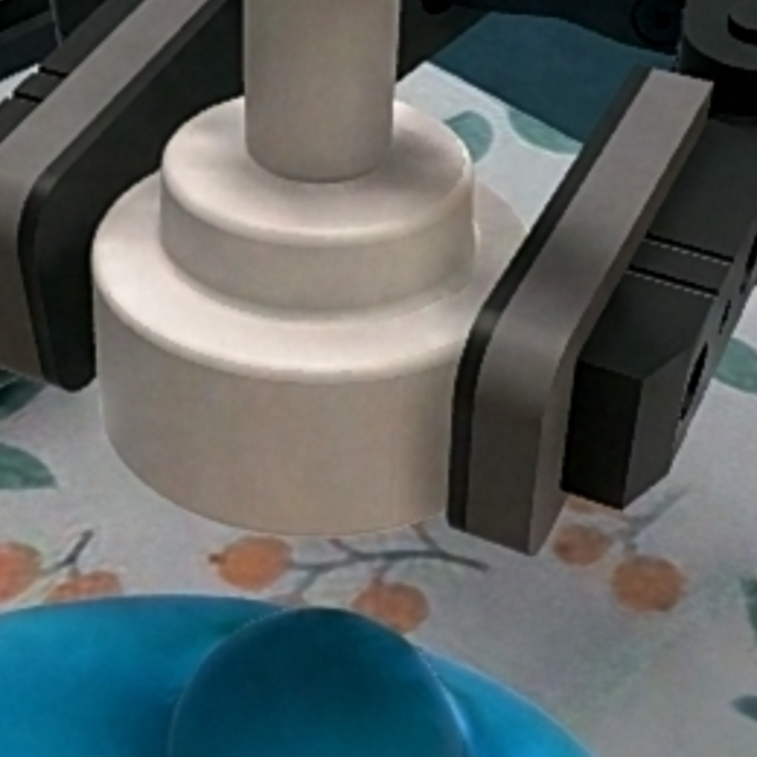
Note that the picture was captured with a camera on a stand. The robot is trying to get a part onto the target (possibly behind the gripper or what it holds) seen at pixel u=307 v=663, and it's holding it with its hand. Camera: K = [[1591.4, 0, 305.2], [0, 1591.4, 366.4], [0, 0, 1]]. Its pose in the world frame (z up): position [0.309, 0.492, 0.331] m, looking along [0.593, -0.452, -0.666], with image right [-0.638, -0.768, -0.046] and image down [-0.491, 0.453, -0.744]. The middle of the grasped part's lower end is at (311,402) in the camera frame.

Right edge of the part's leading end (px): (521,399)
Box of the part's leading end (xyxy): [101, 287, 523, 545]
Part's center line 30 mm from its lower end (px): (318,83)
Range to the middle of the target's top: 15.8 cm
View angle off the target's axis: 38 degrees
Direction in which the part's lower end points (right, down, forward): [-0.01, 0.81, 0.59]
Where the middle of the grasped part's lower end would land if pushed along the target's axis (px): (325,634)
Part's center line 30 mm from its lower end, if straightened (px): (293,104)
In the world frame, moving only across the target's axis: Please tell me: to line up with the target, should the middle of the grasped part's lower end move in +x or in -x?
-x
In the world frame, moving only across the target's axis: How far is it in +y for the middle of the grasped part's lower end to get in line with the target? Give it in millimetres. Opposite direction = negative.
3.6
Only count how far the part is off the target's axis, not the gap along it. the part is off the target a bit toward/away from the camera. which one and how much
away, 3.5 mm
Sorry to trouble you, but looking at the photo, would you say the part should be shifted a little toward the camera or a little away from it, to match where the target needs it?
toward
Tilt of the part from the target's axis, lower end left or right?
Left
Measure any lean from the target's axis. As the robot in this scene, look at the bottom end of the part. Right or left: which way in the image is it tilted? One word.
left
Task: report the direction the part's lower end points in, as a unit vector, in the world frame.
[-0.04, 0.11, -0.99]
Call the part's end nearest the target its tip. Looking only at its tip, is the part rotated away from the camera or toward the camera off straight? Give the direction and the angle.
Toward the camera, 6°
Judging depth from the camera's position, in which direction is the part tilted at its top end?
Away from the camera's position
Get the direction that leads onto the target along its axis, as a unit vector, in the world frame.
[0.00, 0.00, -1.00]
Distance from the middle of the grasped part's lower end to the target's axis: 4.0 mm
